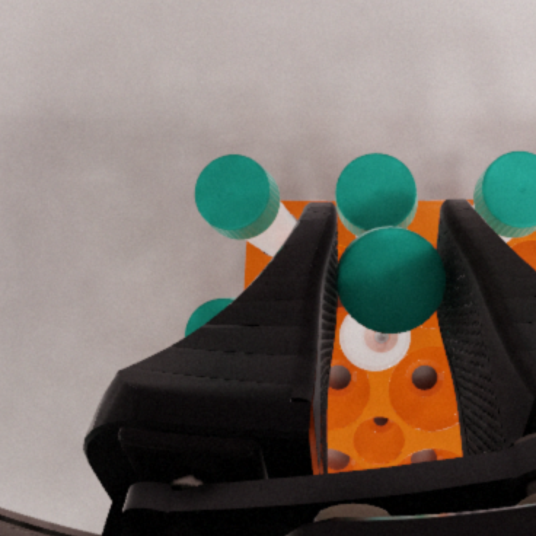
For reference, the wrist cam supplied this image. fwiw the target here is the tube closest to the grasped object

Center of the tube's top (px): [374, 336]
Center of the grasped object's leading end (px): [389, 279]
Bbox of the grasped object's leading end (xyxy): [335, 226, 441, 330]
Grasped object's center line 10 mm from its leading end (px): [391, 280]
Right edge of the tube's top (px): [410, 335]
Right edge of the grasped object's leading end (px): [442, 277]
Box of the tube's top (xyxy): [339, 302, 410, 371]
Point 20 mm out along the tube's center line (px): [372, 337]
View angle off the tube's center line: 1.6°

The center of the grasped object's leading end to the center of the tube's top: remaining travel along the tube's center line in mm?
Can't tell exactly when looking along the axis: about 8 to 22 mm. A look from the side would help.
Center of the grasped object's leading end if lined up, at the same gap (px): [372, 337]
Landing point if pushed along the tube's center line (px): [389, 286]
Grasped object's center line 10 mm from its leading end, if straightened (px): [388, 274]

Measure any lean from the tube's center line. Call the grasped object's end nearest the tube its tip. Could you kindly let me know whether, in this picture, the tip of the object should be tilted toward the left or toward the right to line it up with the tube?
The tip should be tilted toward the right.

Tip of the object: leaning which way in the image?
Left

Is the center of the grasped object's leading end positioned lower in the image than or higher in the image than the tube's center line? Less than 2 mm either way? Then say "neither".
Higher

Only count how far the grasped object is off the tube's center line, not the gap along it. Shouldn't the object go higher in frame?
No

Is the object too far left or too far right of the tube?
right

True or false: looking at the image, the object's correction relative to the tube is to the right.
False

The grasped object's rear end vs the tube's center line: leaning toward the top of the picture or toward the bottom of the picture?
Down

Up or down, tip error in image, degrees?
Up 7.0°
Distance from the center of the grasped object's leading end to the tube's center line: 12 mm
